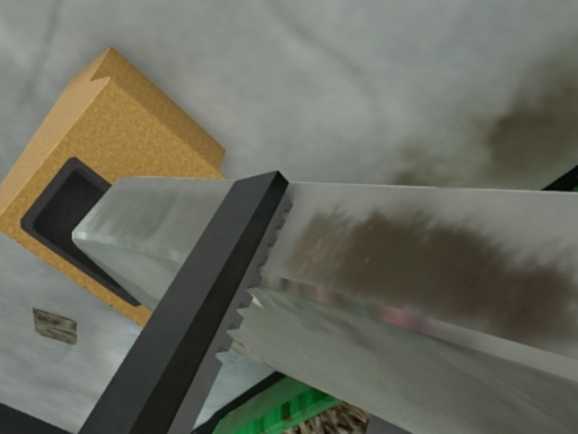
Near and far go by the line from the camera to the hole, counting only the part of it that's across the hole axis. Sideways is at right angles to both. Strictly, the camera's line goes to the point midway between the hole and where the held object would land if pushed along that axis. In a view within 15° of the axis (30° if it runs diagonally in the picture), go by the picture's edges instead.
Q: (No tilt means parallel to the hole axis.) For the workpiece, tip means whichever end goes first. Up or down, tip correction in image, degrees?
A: Up 4°

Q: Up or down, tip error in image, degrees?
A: Down 4°

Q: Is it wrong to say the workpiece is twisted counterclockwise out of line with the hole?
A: Yes

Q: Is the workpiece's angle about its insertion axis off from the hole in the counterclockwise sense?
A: No.

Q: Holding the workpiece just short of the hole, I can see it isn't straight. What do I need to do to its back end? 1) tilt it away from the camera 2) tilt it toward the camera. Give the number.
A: 2

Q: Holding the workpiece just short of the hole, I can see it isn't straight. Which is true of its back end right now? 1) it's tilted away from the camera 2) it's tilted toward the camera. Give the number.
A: 1
